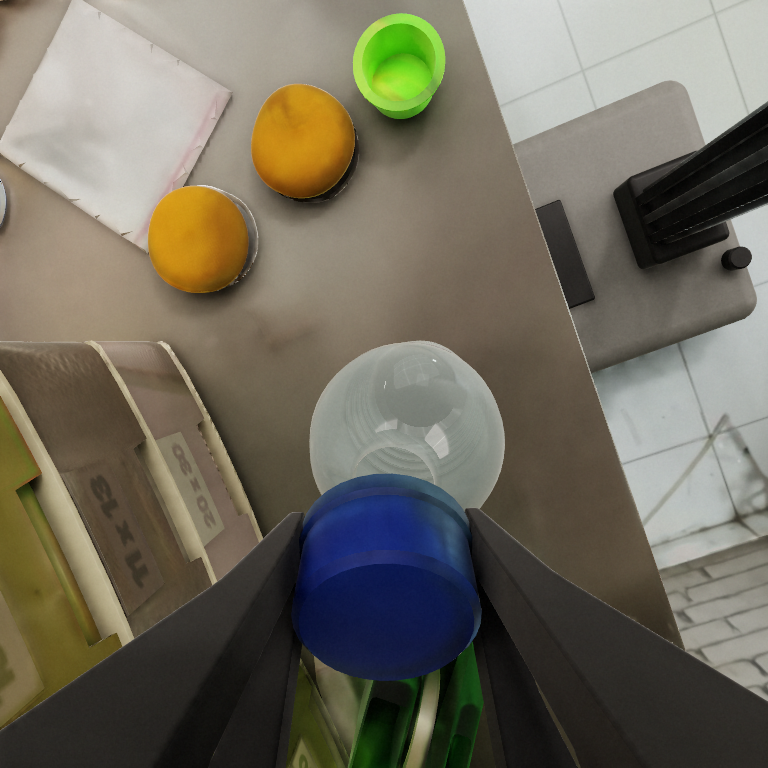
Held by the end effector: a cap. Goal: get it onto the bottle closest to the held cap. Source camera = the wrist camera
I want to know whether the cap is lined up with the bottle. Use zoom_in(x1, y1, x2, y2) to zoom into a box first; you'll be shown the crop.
zoom_in(240, 360, 540, 660)
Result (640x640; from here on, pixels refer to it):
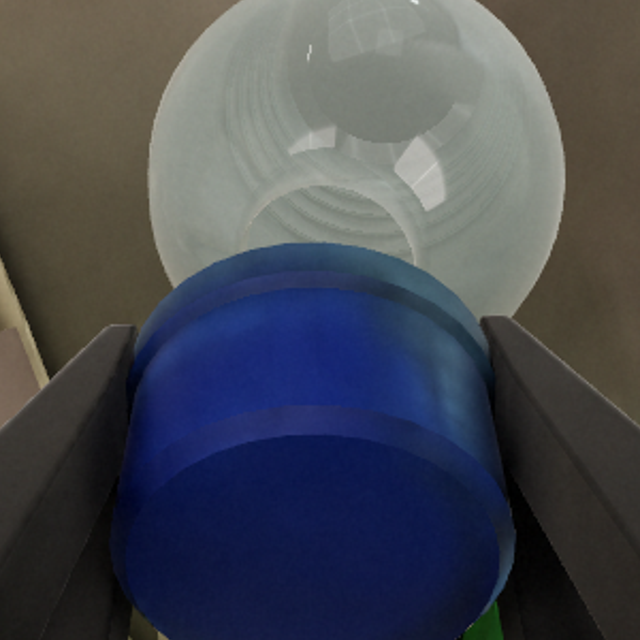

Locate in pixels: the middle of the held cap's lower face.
(311, 388)

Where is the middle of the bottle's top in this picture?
(324, 274)

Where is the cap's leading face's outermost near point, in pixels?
(363, 247)

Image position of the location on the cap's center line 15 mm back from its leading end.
(312, 517)

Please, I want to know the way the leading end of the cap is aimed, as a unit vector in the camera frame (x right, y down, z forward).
[0.00, -0.47, 0.88]

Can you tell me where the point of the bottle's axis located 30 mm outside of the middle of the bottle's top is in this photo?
(303, 348)

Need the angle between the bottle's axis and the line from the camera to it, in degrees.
17.1

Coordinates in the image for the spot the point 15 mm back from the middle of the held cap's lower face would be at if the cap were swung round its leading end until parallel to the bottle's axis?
(294, 457)

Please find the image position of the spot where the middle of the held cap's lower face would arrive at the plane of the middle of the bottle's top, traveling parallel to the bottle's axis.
(344, 248)

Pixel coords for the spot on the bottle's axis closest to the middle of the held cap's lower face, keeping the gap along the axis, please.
(281, 425)

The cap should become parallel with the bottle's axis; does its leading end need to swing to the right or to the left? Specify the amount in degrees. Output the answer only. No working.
10.7° right

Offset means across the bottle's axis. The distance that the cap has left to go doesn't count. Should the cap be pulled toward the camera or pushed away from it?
pushed

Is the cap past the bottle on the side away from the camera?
No

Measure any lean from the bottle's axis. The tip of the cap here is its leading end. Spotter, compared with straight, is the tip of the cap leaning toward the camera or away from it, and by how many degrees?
Toward the camera, 21.1°

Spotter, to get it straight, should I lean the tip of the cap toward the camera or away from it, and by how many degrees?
Away from the camera, 21.1°
